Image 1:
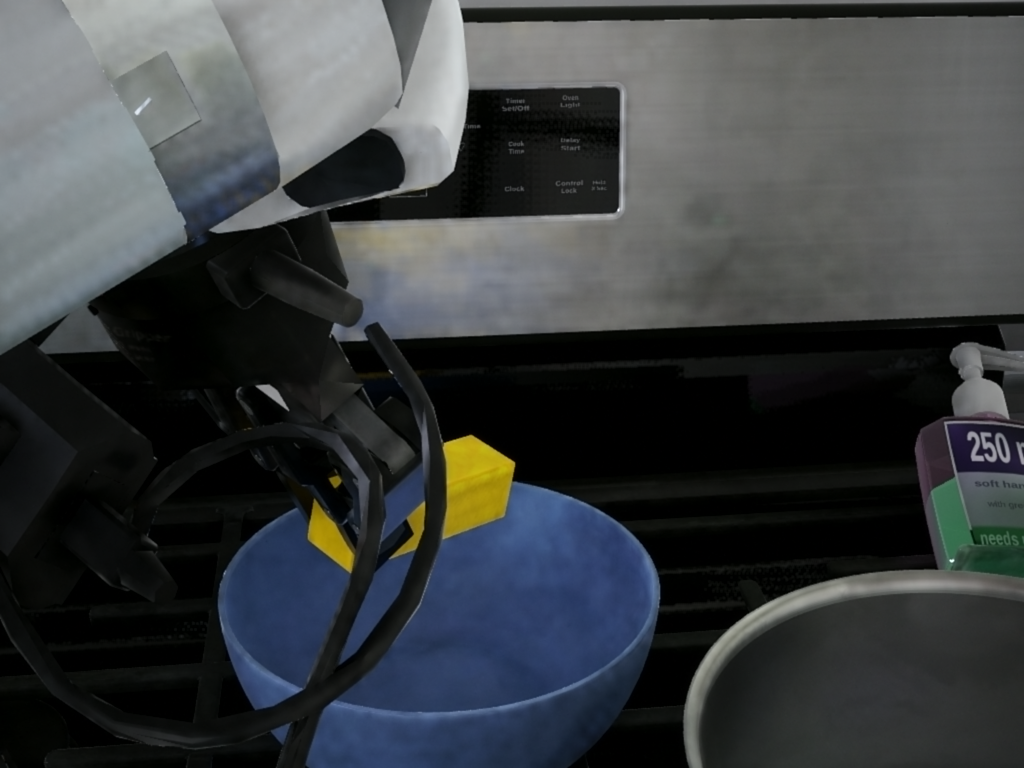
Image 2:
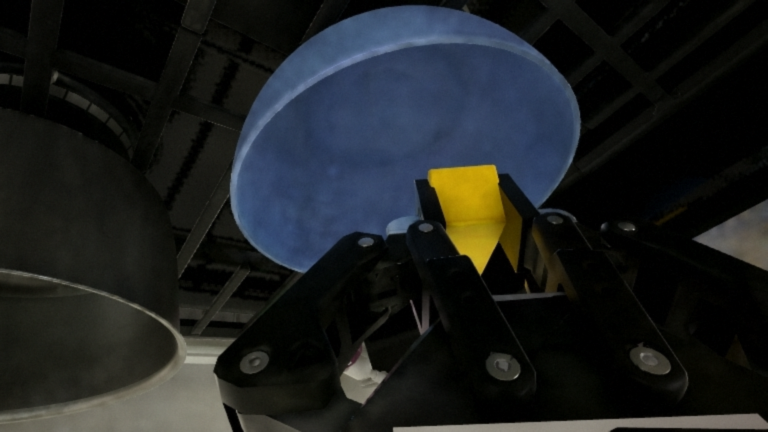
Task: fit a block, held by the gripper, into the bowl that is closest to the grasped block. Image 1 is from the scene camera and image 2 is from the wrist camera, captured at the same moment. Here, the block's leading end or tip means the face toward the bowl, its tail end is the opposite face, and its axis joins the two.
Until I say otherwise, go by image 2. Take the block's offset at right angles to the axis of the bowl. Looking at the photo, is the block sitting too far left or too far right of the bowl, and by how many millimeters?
Too far right, 14.7 mm
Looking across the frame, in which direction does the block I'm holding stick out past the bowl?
To the right.
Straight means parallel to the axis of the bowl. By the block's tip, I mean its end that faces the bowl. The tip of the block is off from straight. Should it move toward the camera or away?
away
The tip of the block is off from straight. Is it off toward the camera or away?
toward
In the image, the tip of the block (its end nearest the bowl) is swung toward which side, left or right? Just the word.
right
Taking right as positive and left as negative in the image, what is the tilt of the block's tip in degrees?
9°
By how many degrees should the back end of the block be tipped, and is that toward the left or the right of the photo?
9°, toward the right.
